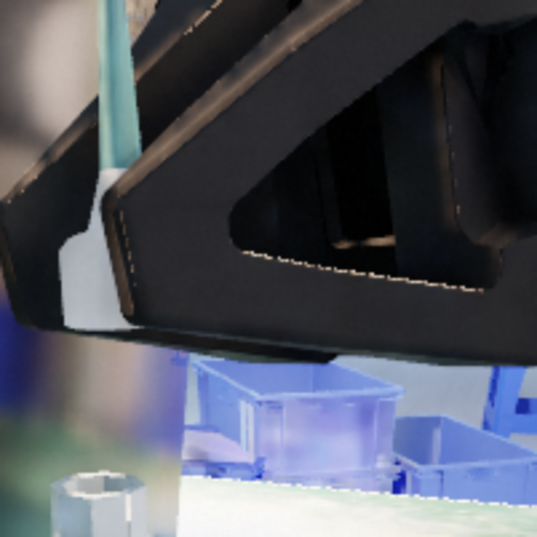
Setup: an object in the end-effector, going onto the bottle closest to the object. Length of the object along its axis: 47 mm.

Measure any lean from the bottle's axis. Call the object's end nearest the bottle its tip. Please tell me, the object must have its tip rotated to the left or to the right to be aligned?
To the left.

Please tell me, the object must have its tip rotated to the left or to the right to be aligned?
To the left.

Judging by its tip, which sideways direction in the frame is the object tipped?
Right

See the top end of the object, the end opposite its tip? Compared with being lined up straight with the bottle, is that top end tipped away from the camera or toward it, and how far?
Away from the camera, 3 degrees.

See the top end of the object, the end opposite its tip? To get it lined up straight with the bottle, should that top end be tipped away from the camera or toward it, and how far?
Toward the camera, 3 degrees.

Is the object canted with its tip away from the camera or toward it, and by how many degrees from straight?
Tip toward the camera, 3°

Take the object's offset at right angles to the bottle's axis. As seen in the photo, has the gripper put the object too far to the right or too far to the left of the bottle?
It has put it too far to the right.
